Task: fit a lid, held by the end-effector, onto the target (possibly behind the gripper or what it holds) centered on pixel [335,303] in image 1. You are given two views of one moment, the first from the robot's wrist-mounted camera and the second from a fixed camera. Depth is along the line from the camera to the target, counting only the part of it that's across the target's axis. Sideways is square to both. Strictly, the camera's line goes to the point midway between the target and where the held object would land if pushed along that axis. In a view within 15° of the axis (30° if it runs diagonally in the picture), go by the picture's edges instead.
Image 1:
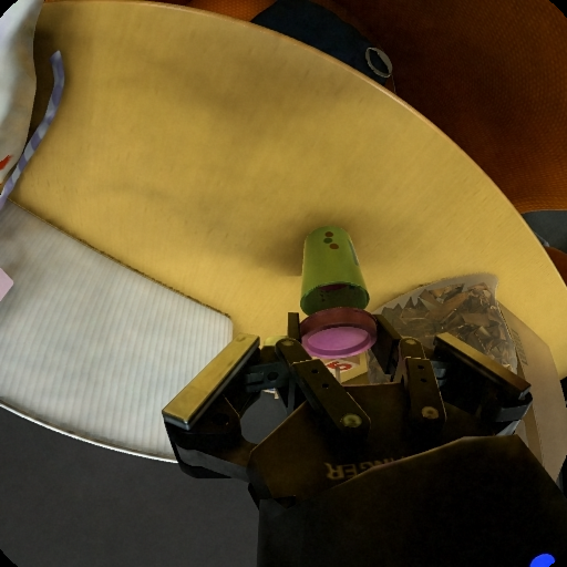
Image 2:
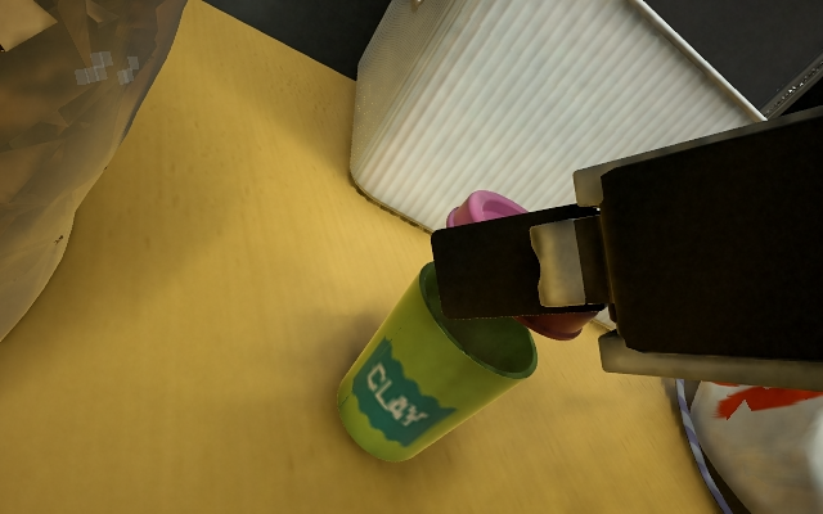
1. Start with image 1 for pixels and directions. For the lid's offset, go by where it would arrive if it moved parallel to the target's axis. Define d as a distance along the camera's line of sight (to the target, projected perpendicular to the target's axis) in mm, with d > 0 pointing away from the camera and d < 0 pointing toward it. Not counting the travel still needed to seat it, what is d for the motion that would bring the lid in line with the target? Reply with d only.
-2

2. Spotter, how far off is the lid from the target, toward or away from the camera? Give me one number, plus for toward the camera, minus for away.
-2 mm

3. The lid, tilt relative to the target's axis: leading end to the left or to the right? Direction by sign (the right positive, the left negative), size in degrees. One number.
-0.8
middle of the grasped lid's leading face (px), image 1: (337, 329)
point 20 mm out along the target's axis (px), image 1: (337, 331)
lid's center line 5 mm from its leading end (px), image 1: (338, 336)
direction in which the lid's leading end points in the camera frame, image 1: [0.01, -0.77, 0.63]
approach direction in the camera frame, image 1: [0.02, -0.79, 0.62]
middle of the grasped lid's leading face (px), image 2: (514, 270)
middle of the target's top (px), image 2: (480, 314)
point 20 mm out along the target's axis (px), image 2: (525, 269)
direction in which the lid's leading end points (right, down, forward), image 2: [-0.57, 0.67, 0.47]
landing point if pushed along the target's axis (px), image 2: (475, 309)
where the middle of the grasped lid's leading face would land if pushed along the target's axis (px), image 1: (334, 305)

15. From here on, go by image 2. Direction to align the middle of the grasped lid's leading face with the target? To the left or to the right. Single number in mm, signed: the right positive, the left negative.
2

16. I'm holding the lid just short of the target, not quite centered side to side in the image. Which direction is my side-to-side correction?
Rightward.
